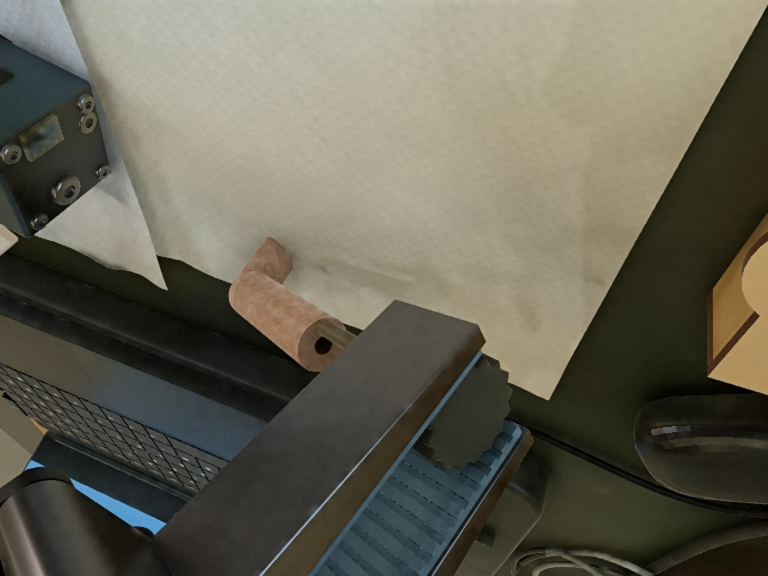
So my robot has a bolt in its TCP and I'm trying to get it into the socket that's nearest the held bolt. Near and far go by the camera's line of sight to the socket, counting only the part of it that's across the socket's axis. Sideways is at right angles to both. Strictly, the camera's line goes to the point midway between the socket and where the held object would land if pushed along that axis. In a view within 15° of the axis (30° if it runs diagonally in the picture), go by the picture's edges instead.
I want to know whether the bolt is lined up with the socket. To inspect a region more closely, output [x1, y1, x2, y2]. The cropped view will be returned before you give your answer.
[270, 250, 380, 360]
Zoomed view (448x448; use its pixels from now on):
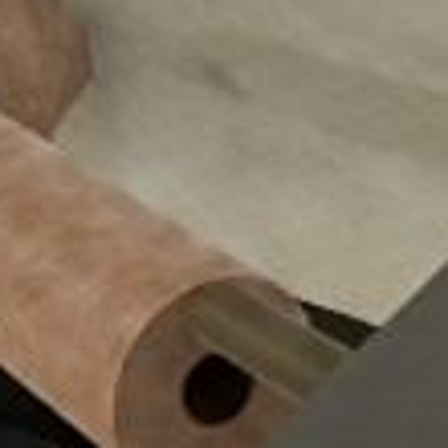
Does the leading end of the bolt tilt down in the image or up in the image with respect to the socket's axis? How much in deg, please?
Down, 2°
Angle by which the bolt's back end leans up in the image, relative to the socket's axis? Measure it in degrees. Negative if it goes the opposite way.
2
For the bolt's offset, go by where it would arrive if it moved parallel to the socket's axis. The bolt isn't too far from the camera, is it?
No, it isn't.
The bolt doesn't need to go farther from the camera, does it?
Yes, it does.
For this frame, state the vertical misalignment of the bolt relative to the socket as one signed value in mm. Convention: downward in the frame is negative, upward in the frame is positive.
+4.4 mm
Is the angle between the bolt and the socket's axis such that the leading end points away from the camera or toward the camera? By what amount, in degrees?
Toward, 1°
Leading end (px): (217, 312)
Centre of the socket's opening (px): (218, 387)
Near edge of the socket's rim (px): (191, 369)
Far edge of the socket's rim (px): (244, 405)
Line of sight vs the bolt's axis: 37°
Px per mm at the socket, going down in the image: 13.6
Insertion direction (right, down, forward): [-0.58, -0.27, 0.77]
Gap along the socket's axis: 4.8 mm
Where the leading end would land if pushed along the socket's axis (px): (184, 291)
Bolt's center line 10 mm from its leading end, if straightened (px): (289, 360)
